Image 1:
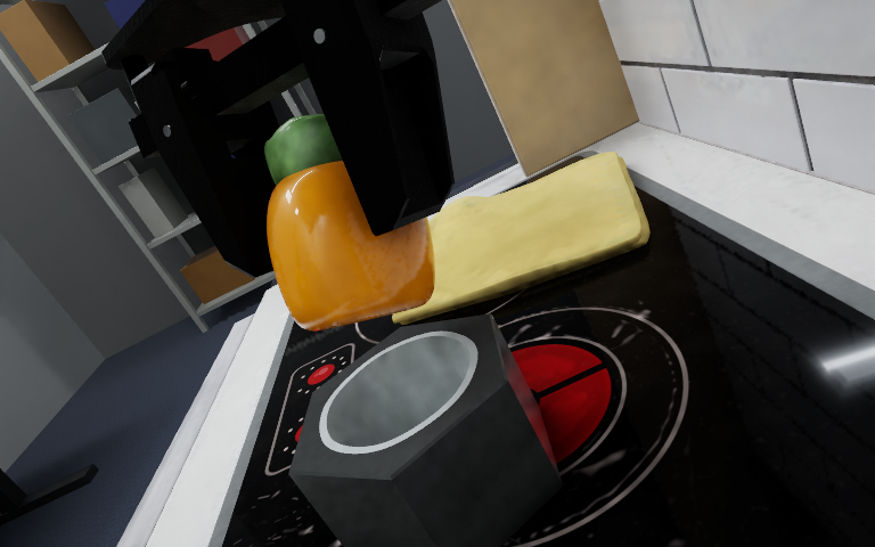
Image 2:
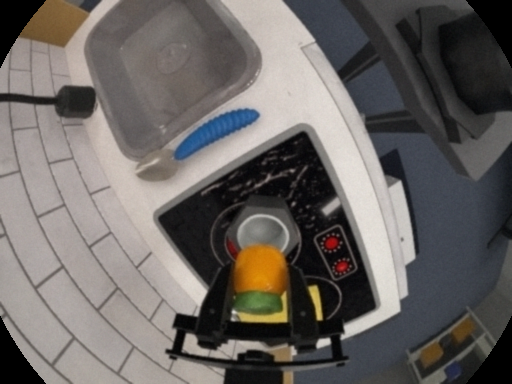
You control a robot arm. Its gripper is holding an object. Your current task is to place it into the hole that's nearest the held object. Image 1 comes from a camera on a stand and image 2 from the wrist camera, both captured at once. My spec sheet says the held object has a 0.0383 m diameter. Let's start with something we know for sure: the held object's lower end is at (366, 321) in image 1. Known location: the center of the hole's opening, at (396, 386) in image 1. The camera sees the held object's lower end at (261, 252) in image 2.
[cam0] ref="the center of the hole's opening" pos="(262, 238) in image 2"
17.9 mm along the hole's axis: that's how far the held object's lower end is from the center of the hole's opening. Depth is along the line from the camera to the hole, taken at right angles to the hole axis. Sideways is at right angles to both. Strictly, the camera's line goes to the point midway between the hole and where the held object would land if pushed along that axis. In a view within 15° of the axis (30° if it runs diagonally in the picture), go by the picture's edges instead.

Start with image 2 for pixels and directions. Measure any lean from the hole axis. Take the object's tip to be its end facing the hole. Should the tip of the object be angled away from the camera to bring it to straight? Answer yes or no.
yes

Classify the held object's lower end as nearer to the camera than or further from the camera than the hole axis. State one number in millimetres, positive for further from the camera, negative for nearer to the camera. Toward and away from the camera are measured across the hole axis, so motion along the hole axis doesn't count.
2.9
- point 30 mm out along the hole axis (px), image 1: (334, 286)
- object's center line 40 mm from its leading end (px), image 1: (335, 158)
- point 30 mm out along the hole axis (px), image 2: (260, 258)
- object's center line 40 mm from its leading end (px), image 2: (258, 303)
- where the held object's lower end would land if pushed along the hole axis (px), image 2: (263, 241)
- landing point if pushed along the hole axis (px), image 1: (401, 378)
